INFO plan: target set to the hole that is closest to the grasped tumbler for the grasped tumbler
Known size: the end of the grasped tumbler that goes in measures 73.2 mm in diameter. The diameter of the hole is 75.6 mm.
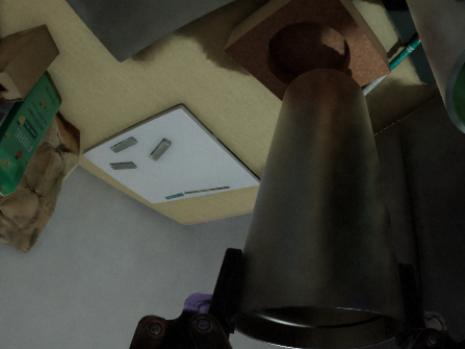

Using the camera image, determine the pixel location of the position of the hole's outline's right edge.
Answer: (350, 60)
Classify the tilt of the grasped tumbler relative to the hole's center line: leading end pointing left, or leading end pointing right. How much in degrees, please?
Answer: Right, 1°
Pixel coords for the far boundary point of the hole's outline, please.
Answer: (307, 89)
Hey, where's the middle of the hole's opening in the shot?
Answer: (308, 58)
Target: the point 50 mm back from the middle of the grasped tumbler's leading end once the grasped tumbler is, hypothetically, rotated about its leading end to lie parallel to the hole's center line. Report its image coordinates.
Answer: (324, 150)
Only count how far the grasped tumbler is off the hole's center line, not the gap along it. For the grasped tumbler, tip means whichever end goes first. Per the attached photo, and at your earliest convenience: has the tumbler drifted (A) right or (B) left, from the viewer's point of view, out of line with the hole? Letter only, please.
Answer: A
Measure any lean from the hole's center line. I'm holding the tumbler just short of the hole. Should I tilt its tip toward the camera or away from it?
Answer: Toward the camera.
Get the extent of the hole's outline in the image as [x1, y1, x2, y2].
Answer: [266, 21, 350, 89]
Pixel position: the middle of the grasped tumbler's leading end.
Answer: (324, 104)
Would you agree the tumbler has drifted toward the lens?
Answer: No
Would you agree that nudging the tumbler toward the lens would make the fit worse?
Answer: No
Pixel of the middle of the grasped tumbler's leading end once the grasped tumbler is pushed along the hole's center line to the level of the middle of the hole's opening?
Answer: (324, 82)
